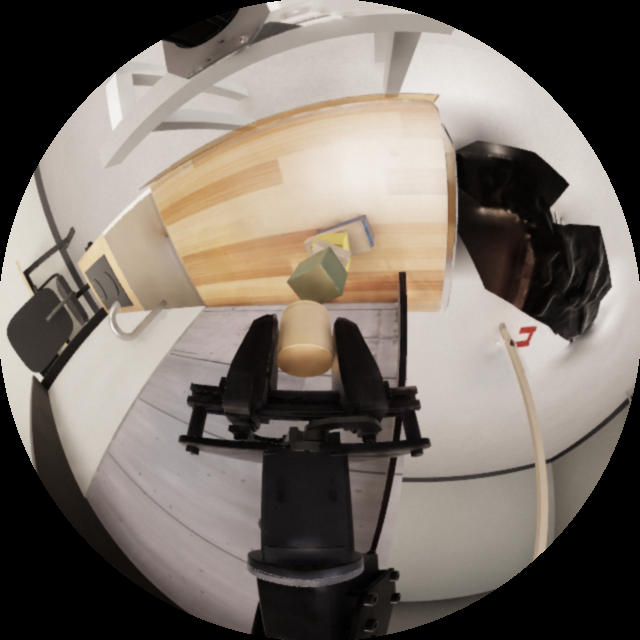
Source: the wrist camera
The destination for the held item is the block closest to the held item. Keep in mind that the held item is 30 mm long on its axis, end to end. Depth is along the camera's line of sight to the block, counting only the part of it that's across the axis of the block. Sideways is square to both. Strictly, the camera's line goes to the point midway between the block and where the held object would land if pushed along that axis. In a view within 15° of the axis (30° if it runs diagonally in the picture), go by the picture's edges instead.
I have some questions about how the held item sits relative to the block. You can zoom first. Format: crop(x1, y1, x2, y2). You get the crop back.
crop(240, 220, 380, 360)
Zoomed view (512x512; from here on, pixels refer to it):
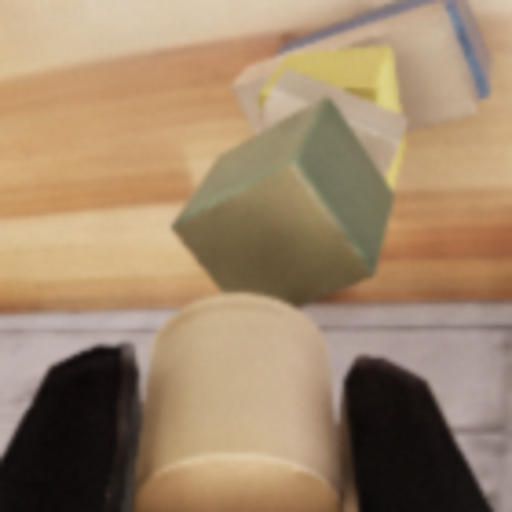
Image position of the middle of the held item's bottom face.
[240, 360]
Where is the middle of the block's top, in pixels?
[269, 252]
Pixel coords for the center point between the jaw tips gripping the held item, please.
[239, 402]
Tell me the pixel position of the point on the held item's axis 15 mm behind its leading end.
[238, 434]
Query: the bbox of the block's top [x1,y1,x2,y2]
[166, 160, 376, 330]
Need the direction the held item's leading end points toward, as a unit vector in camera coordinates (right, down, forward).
[-0.03, -0.70, 0.71]
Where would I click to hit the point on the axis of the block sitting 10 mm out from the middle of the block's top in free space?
[255, 283]
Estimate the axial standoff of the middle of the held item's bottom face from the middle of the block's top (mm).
31
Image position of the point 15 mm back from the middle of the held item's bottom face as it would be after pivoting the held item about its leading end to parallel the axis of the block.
[210, 429]
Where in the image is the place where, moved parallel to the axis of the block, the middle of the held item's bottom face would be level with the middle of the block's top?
[287, 252]
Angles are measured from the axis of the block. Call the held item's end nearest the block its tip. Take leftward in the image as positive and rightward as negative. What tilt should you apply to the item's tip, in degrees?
-15°
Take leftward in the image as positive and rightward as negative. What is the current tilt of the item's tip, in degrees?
15°
